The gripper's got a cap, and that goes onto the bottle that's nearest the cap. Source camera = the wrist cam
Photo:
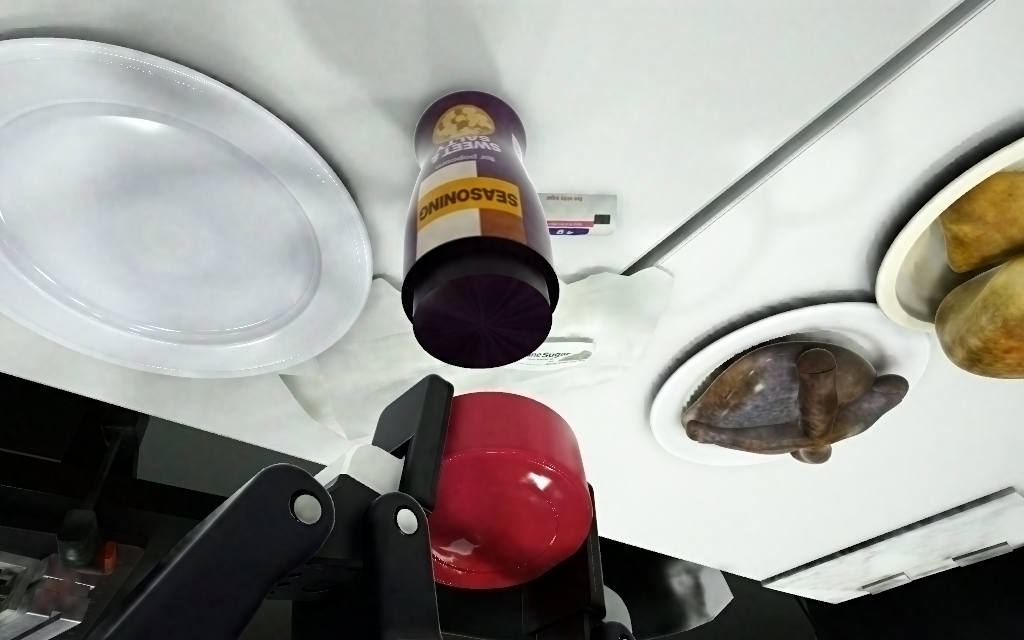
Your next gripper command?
Swing the cap's rear end 16 degrees away from the camera, pivoting on its leading end. Shift the cap 2 mm right and 9 mm toward the camera. Then slide it straight on.
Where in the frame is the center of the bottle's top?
[483, 325]
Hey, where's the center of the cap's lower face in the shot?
[486, 464]
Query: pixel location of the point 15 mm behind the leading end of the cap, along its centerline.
[488, 510]
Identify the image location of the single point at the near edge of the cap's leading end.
[481, 390]
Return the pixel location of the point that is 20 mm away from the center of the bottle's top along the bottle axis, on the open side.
[486, 378]
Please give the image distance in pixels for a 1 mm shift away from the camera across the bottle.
2.2
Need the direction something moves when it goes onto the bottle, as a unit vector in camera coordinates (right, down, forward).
[-0.09, -0.73, 0.68]
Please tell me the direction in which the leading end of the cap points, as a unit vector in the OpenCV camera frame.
[-0.07, -0.52, 0.85]
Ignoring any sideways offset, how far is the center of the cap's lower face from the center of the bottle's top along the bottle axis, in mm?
41 mm
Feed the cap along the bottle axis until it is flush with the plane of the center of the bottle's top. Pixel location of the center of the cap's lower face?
[479, 345]
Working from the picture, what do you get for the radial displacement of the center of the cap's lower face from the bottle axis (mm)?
9 mm
